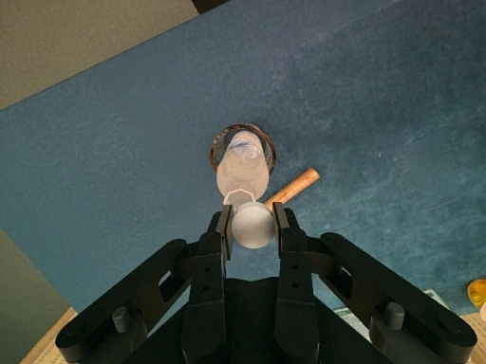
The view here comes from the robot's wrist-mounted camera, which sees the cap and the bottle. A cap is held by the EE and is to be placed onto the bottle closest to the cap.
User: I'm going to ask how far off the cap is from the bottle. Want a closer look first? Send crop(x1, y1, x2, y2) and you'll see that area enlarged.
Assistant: crop(200, 160, 300, 260)
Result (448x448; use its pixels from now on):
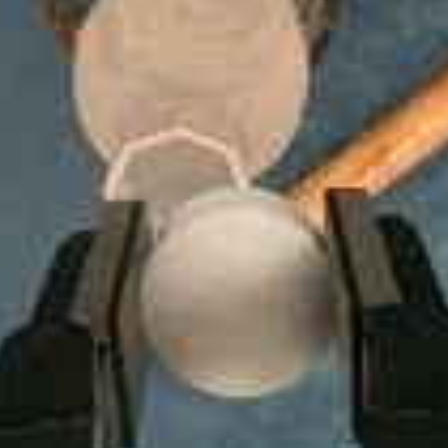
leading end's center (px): (239, 276)
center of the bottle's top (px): (177, 195)
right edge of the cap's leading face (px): (331, 281)
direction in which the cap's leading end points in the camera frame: [0.06, -0.11, 0.99]
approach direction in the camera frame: [0.03, -0.36, 0.93]
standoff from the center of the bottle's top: 6.4 mm
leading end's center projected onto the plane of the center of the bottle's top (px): (239, 256)

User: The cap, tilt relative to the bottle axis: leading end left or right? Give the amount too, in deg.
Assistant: right, 2°

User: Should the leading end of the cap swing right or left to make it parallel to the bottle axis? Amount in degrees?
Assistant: left, 2°

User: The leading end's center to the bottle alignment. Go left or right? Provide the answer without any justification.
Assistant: left

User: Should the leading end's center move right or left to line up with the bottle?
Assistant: left

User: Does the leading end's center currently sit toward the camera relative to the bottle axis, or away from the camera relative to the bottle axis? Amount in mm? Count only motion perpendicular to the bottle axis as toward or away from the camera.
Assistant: away, 11.3 mm

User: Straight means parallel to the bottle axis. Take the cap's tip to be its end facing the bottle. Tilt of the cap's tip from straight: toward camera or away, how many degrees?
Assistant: Away, 15°
